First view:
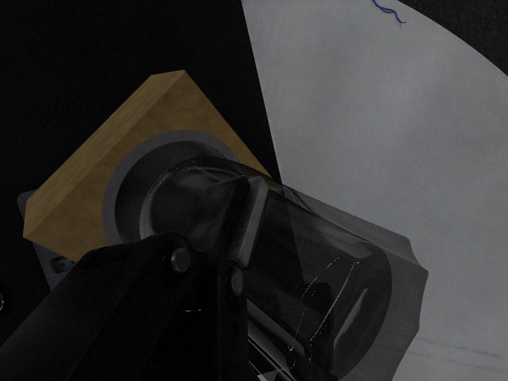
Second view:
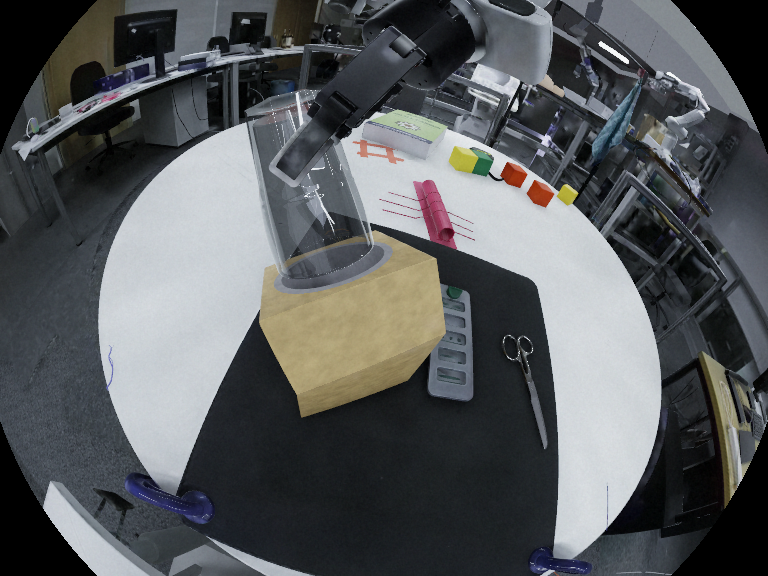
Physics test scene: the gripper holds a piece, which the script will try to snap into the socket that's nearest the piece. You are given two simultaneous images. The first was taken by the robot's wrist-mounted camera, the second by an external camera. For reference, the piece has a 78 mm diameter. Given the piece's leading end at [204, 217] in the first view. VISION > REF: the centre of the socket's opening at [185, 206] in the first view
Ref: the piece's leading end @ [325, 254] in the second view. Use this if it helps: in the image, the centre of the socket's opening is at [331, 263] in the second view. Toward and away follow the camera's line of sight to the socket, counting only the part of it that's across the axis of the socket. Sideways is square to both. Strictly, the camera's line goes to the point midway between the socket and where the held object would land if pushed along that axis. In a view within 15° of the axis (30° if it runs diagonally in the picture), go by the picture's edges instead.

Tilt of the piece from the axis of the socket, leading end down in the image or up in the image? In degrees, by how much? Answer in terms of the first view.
down, 1 deg
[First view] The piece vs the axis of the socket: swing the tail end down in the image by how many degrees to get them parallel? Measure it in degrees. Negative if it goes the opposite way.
1
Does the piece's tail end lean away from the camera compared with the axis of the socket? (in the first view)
no
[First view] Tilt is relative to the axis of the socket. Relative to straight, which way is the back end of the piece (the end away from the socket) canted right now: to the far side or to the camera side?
Camera side
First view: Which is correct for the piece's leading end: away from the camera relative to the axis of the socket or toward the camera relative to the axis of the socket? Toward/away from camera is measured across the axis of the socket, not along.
away
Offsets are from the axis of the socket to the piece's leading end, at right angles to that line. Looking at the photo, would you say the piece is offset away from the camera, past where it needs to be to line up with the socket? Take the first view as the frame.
Yes
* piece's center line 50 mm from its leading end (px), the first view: [246, 246]
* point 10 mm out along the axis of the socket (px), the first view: [192, 211]
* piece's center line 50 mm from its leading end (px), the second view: [307, 193]
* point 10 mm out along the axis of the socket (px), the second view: [328, 251]
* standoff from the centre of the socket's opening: 4 mm
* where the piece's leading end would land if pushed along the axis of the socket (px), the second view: [326, 259]
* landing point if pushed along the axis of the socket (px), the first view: [200, 215]
